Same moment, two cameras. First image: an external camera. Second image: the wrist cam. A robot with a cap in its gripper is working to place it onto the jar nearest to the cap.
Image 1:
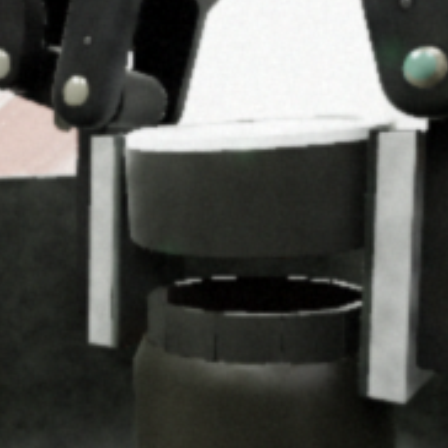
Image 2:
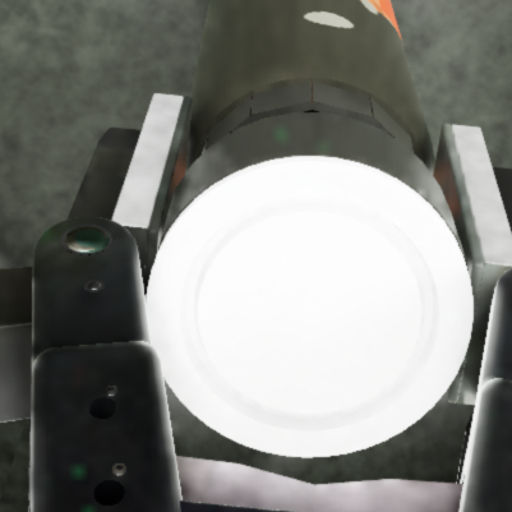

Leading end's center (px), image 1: (259, 229)
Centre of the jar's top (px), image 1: (258, 293)
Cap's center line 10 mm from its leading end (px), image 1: (257, 168)
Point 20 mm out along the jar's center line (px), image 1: (256, 169)
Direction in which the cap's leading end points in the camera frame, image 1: [0.07, 0.98, 0.18]
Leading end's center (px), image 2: (308, 250)
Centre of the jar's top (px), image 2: (308, 208)
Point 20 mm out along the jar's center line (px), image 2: (312, 291)
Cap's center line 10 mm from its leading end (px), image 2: (309, 287)
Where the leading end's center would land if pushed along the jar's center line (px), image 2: (306, 210)
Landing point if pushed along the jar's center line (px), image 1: (260, 292)
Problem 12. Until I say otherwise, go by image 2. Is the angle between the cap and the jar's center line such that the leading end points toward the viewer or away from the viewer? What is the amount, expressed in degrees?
6° away
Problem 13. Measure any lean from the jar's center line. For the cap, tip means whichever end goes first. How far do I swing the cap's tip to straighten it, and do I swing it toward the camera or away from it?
6°, toward the camera
